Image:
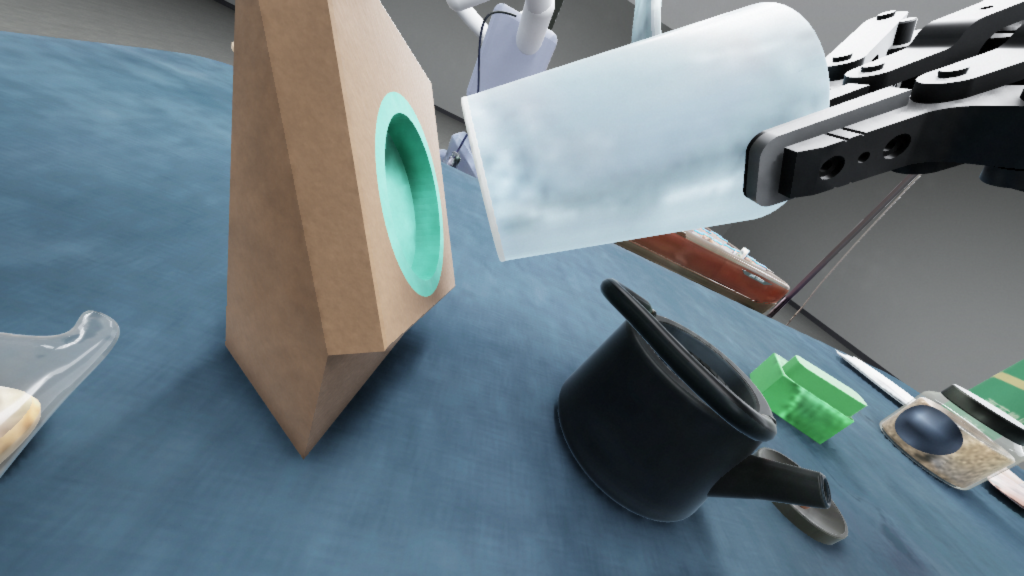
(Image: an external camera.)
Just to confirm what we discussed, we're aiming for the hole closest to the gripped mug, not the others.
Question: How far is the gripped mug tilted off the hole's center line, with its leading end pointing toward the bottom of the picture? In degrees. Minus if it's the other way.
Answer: 8
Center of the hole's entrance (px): (418,201)

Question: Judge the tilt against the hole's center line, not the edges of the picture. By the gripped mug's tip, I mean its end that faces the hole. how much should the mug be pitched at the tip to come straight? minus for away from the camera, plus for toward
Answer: -4°

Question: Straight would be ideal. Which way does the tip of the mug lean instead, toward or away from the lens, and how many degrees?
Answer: Toward the lens, 4°
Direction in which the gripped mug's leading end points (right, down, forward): [-0.97, 0.23, 0.00]
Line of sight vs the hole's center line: 74 deg
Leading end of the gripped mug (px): (481,185)
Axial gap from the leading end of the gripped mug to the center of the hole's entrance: 26.5 mm
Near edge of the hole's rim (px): (389,205)
